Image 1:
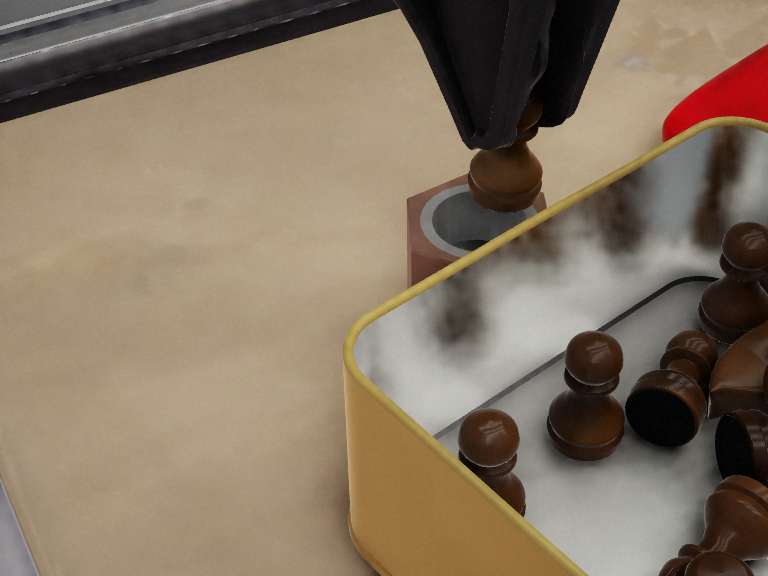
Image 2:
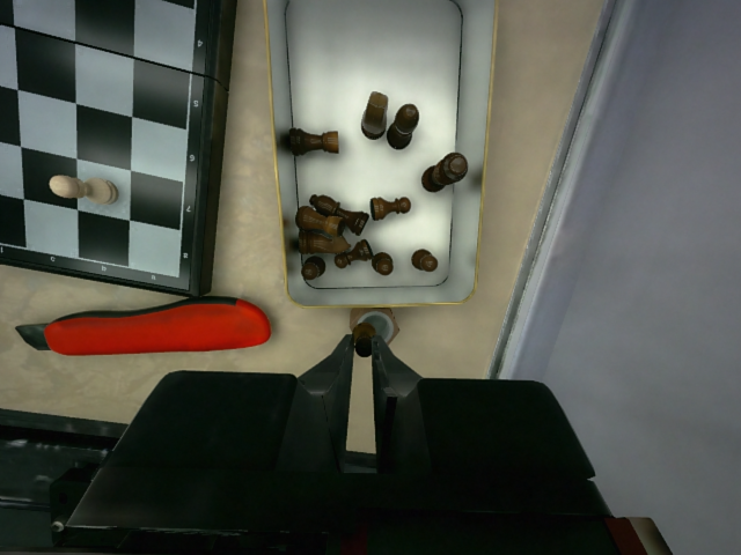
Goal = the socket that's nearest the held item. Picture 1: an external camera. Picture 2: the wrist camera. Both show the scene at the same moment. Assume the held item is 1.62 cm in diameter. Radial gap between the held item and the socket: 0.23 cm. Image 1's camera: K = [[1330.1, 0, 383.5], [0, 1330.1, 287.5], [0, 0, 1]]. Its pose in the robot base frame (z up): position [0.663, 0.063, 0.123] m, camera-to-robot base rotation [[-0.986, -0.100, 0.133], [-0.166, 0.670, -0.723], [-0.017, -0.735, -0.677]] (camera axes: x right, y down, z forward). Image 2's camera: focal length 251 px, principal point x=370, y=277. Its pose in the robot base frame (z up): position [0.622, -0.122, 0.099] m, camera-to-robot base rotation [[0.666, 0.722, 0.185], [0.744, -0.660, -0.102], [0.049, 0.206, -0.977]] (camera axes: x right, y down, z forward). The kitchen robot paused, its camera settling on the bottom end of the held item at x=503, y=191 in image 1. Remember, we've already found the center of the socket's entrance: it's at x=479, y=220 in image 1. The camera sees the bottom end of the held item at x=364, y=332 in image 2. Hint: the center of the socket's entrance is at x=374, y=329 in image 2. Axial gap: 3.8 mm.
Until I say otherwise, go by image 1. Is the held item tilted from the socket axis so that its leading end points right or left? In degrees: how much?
3° left
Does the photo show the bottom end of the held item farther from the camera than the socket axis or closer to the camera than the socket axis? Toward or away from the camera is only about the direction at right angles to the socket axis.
Farther
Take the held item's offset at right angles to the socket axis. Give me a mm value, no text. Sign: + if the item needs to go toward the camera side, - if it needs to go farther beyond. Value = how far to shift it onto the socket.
5.7
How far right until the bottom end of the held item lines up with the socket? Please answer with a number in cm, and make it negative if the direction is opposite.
-0.49
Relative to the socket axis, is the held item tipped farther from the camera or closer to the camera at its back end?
Closer
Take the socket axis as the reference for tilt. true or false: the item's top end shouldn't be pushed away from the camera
false
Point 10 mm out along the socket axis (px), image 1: x=481, y=184
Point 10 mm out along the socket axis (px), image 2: x=375, y=335
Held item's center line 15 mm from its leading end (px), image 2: x=364, y=341
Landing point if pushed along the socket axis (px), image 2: x=364, y=330
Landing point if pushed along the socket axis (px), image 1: x=502, y=205
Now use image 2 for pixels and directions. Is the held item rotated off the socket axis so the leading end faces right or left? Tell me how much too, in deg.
0°
